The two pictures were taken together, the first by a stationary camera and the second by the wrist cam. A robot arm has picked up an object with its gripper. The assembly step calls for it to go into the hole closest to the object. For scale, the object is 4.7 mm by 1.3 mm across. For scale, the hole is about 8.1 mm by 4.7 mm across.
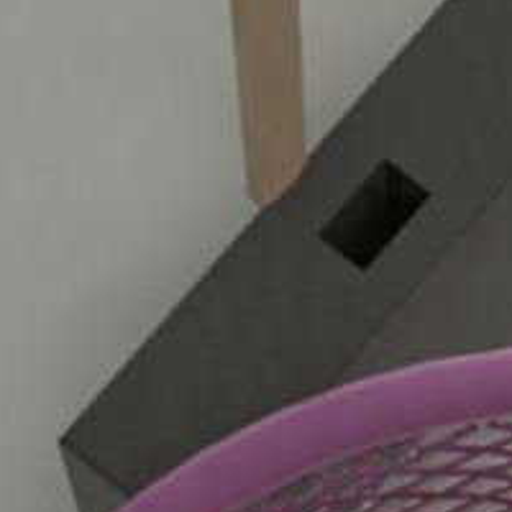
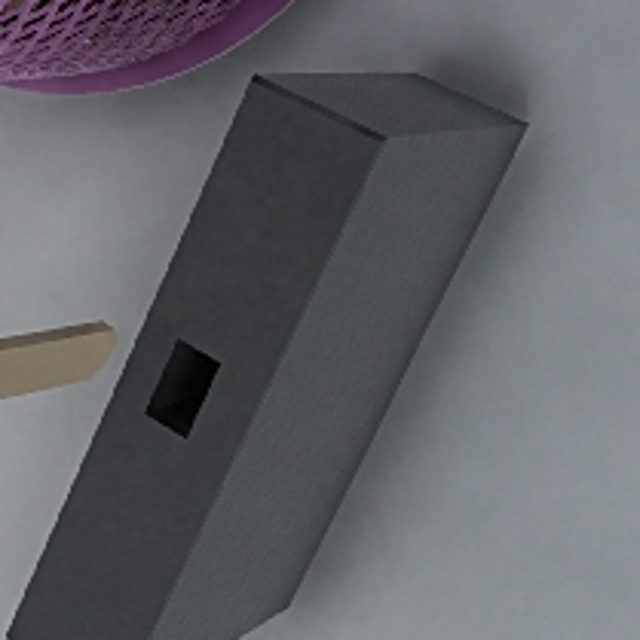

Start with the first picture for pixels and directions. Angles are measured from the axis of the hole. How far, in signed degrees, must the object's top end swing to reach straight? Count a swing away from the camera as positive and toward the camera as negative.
+2°
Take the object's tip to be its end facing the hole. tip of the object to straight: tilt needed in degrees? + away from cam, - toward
-2°
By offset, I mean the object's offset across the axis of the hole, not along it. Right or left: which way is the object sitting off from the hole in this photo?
left
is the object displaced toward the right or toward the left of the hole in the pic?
toward the left
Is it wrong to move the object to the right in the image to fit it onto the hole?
No
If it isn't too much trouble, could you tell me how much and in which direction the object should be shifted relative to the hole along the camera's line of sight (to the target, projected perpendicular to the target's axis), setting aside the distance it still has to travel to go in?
5.1 mm away from the camera
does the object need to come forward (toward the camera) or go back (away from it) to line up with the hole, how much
back, 5.1 mm
